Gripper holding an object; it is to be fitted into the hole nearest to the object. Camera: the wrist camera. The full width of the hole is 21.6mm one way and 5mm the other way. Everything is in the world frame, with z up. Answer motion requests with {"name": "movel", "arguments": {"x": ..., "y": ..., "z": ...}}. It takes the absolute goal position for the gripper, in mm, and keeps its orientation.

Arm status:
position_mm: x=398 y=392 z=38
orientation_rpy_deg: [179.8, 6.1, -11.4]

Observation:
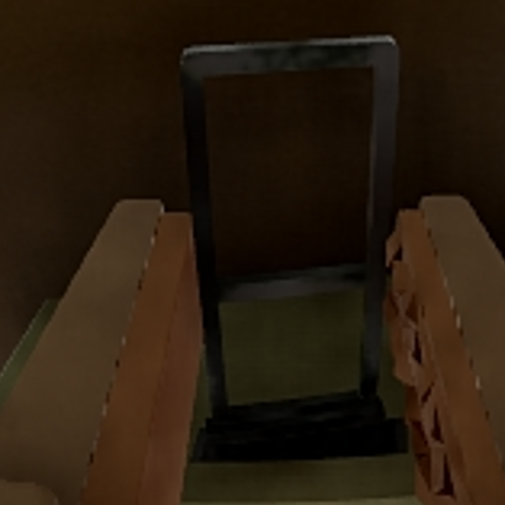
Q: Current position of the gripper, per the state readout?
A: x=398 y=392 z=38
